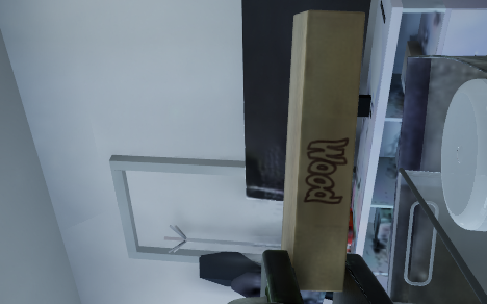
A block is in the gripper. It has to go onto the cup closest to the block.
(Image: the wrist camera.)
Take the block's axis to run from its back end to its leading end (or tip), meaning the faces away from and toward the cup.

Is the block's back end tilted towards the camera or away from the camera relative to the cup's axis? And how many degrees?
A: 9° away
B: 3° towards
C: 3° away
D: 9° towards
D
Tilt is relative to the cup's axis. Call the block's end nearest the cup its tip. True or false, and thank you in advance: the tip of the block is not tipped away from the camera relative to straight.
False
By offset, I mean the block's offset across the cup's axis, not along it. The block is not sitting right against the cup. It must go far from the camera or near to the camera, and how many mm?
Far from the camera, by 13.4 mm.
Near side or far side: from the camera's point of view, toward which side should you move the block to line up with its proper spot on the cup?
Far side
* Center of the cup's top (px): [457, 153]
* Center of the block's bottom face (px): [343, 150]
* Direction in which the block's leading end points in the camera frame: [1.00, 0.03, 0.03]
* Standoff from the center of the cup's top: 34.4 mm
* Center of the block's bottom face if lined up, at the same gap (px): [339, 148]
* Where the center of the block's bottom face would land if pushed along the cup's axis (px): [471, 155]
